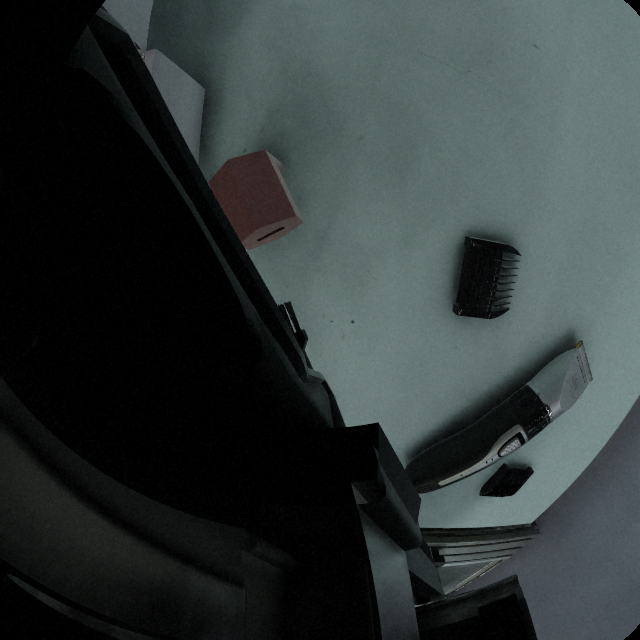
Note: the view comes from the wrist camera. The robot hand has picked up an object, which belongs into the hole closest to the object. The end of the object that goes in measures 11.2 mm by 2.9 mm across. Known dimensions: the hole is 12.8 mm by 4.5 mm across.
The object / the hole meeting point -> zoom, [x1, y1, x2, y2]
[180, 210, 320, 350]
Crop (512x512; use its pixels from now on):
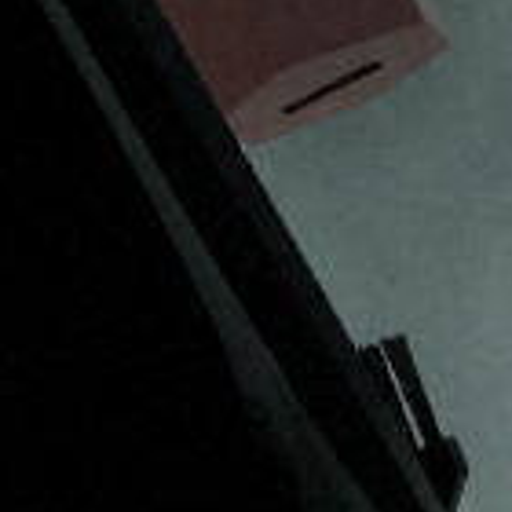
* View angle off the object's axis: 84 degrees

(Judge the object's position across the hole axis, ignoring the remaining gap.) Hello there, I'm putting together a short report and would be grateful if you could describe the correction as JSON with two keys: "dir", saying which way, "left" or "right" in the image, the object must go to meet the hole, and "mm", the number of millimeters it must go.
{"dir": "right", "mm": 9.3}

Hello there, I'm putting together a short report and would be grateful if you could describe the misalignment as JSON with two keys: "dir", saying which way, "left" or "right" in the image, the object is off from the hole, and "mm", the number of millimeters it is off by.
{"dir": "left", "mm": 9.3}
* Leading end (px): (354, 348)
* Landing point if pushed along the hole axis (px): (250, 112)

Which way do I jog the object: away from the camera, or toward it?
away

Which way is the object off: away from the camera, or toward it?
toward

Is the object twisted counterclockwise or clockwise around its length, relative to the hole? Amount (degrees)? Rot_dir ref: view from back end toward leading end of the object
8 degrees counterclockwise

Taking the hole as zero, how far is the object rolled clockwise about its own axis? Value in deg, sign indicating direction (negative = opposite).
-8

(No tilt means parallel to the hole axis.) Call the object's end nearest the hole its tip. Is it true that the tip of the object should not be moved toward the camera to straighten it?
No

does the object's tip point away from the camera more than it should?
yes
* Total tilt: 5 degrees
